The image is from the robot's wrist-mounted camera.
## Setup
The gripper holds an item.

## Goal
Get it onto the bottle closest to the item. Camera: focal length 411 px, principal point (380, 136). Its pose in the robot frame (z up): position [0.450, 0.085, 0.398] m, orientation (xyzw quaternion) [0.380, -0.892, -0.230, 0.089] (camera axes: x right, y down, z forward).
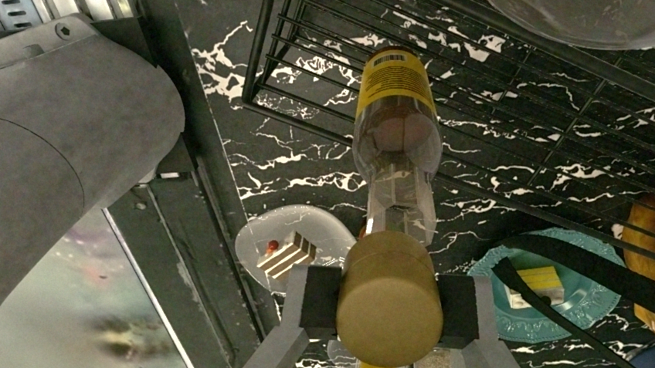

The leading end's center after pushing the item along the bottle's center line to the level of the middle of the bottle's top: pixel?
(387, 251)
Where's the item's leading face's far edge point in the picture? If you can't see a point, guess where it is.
(389, 309)
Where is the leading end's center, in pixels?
(387, 270)
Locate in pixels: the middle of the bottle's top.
(400, 229)
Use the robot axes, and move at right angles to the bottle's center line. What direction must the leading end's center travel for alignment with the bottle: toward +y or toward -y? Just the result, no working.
-y
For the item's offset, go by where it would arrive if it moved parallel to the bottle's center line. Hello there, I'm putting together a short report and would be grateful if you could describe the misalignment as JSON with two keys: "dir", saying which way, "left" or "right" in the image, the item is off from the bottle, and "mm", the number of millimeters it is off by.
{"dir": "left", "mm": 4.5}
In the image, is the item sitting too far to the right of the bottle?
No
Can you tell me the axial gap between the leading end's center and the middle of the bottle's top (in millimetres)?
8.3 mm
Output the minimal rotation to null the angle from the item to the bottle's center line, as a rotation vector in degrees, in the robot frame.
[-10, -10, 0]
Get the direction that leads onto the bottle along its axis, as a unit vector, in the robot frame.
[0.00, 0.00, -1.00]
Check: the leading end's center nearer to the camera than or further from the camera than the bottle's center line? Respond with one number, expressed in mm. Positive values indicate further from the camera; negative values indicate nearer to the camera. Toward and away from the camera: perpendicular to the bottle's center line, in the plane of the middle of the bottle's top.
10.0
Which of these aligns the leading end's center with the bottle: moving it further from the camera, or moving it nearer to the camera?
Nearer
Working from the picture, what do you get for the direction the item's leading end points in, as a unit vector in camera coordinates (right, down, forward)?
[0.00, -0.25, 0.97]
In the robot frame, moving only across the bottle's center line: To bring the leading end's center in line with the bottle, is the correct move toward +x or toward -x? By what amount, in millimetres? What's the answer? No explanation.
+x, 4.4 mm
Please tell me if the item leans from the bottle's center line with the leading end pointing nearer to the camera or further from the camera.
Further
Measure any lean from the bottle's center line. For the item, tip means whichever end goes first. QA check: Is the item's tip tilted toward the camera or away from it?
The tip is tilted 14° away from the camera.
